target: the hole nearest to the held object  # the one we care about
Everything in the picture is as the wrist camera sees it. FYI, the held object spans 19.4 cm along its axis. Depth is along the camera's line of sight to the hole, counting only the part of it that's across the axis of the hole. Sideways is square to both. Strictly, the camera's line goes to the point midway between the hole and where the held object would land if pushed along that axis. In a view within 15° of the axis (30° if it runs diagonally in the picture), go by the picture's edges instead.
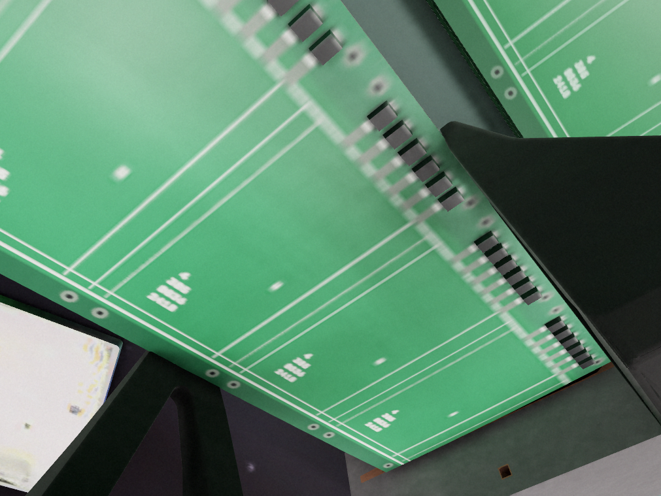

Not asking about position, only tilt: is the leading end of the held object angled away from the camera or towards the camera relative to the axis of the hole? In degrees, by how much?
towards, 1°

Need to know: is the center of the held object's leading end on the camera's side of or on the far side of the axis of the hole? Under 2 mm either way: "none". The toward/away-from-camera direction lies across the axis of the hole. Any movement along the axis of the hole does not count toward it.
camera's side

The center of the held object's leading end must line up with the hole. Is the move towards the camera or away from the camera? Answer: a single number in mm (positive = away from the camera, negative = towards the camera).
+2.9

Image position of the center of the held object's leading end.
[489, 419]

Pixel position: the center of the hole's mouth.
[484, 418]

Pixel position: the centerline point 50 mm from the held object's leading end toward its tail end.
[402, 352]

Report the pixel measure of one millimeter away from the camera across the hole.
3.0

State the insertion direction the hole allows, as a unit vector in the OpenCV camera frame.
[0.62, 0.54, 0.57]

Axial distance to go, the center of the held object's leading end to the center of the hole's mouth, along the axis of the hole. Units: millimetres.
2.2 mm

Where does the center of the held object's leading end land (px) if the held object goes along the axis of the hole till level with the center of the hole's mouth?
[492, 422]
